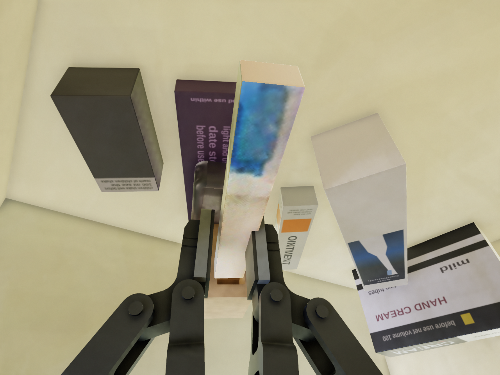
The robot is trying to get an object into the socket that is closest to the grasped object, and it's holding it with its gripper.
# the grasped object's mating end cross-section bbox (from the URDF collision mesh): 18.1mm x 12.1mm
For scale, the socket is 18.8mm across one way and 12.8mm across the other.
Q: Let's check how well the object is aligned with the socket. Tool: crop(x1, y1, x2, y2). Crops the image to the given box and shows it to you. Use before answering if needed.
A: crop(180, 220, 280, 320)
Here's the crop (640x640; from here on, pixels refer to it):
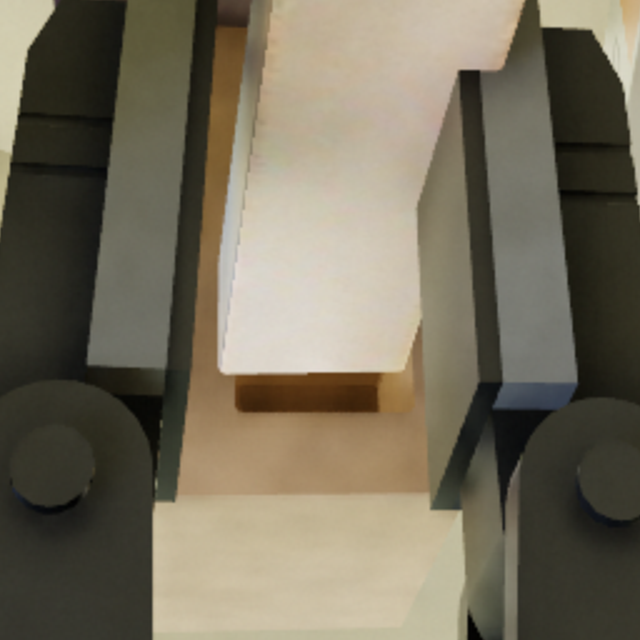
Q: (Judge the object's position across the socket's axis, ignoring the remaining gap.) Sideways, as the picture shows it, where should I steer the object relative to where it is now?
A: Further right
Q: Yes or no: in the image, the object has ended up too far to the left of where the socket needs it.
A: Yes
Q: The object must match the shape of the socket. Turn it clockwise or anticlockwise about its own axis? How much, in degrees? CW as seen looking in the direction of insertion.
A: 1° clockwise
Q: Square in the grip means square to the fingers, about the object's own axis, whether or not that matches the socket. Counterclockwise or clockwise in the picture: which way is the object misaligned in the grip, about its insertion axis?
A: counterclockwise
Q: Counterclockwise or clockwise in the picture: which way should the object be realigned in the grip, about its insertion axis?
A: clockwise
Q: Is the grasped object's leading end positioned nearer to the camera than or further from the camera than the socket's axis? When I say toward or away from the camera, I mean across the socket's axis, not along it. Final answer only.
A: nearer
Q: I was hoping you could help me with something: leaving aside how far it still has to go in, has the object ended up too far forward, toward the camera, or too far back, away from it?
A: forward
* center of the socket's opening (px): x=324, y=353
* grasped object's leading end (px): x=310, y=316
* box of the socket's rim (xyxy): [235, 295, 415, 412]
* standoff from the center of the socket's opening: 16.5 mm
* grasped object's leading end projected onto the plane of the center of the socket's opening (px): x=293, y=382
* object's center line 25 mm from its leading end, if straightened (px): x=341, y=198
